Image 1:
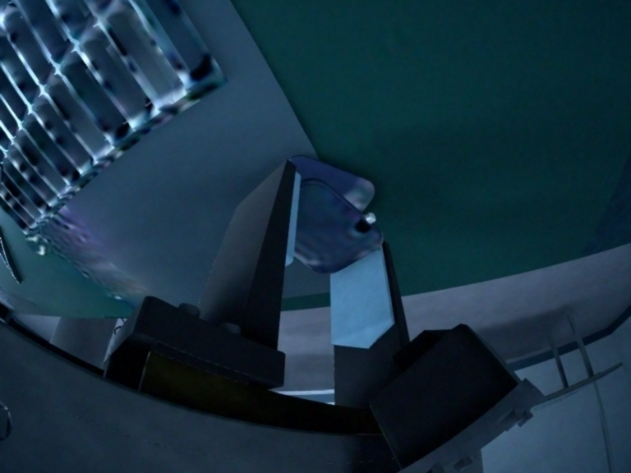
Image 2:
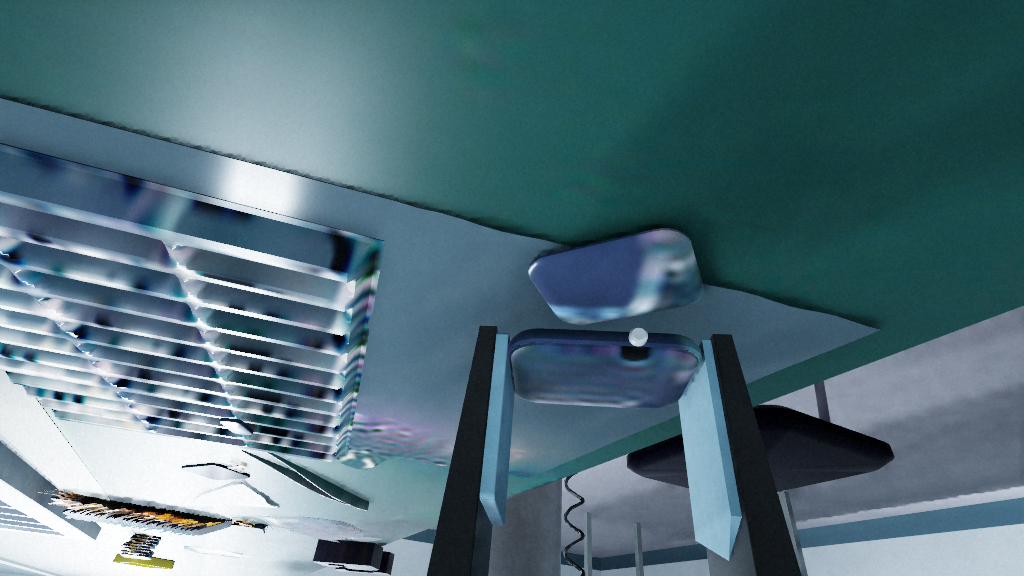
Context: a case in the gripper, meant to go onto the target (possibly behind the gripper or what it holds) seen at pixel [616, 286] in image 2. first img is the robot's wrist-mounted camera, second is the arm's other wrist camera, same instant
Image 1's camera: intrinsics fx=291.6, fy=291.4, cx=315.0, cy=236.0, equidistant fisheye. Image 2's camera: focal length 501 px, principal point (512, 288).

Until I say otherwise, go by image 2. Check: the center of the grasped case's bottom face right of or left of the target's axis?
left
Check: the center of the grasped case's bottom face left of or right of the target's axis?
left
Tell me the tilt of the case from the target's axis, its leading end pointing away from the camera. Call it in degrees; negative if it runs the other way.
-0.6
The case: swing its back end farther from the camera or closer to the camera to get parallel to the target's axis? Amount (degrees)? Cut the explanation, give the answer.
closer, 0.6°
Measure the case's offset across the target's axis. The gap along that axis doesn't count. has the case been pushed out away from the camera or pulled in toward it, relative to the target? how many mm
pulled in toward the camera, 8.0 mm
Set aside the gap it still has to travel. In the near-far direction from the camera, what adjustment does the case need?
Move it farther from the camera.
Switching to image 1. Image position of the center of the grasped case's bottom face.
(323, 225)
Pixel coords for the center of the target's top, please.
(320, 199)
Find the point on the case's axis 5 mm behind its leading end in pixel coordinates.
(322, 234)
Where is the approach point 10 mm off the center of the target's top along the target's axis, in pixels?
(320, 213)
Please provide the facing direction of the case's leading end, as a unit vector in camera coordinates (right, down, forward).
[0.02, -0.72, 0.69]
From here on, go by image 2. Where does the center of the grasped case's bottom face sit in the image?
(599, 358)
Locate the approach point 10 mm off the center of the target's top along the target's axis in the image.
(618, 314)
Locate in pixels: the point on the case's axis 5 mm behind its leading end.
(599, 376)
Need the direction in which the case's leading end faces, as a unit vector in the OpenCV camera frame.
[0.08, -0.82, 0.57]
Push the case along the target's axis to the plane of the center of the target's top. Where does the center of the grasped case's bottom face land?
(596, 270)
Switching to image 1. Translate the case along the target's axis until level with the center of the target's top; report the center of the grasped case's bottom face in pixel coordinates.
(322, 183)
